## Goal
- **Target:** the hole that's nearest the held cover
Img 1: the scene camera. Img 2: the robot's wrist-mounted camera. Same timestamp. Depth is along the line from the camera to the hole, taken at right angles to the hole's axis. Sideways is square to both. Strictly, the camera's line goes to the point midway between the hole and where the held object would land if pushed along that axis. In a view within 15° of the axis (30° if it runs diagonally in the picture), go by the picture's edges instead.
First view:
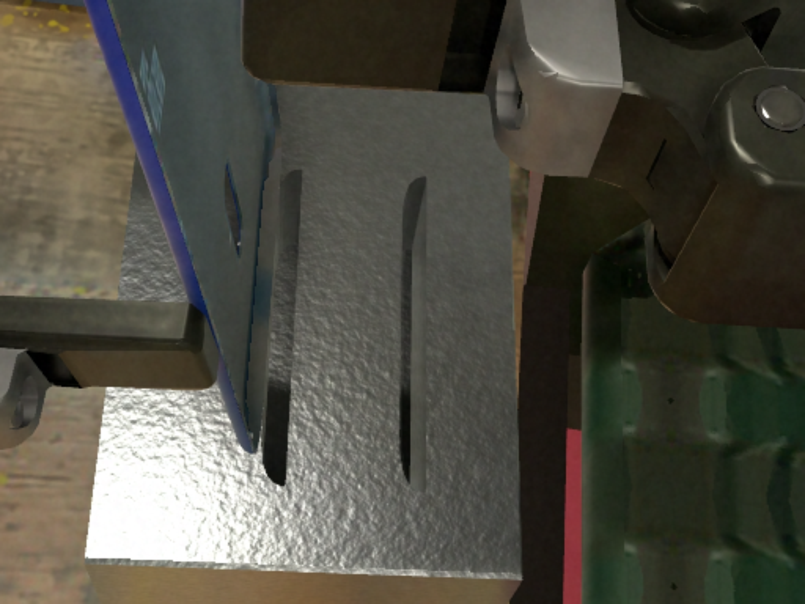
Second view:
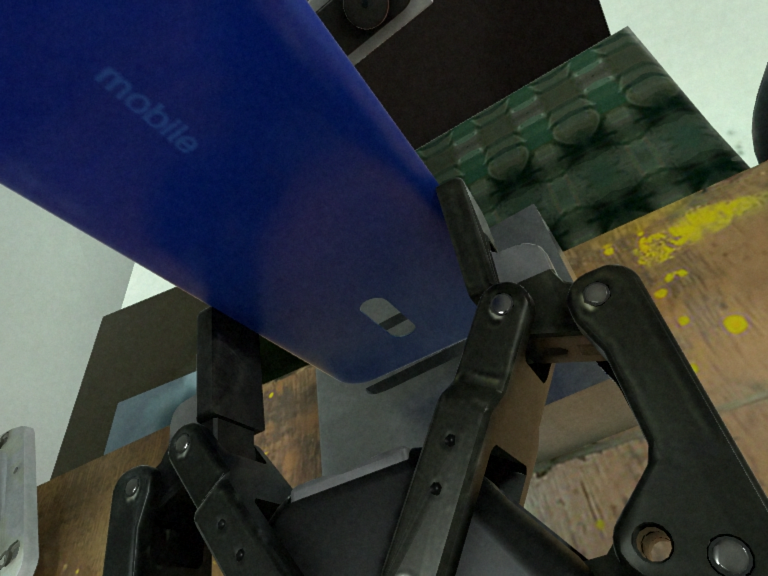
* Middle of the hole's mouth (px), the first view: (281, 317)
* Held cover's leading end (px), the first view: (261, 291)
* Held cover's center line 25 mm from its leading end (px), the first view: (249, 237)
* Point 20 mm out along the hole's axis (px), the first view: (282, 275)
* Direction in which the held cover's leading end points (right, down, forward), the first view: [0.00, 0.42, 0.91]
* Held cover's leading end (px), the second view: (432, 350)
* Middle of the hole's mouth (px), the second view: (445, 356)
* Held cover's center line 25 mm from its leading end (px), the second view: (402, 324)
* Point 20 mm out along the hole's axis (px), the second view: (420, 334)
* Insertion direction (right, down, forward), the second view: [0.55, 0.51, 0.66]
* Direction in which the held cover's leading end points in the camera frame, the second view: [0.50, 0.45, 0.74]
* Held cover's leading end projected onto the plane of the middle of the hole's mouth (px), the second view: (448, 364)
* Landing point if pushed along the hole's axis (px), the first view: (261, 318)
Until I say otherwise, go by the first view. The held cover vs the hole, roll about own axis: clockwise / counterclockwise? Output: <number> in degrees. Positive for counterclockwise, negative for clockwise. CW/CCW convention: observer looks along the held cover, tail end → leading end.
-1
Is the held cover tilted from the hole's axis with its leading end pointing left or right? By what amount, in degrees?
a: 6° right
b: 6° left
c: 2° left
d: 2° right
a
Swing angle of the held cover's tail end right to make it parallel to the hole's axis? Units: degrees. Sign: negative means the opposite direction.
6
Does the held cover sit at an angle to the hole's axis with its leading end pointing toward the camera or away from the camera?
Away
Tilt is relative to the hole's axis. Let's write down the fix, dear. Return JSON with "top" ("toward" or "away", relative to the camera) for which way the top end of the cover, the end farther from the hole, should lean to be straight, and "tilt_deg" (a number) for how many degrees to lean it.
{"top": "away", "tilt_deg": 2}
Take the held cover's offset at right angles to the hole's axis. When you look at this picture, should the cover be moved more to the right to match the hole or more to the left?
right
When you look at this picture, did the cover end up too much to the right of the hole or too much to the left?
left
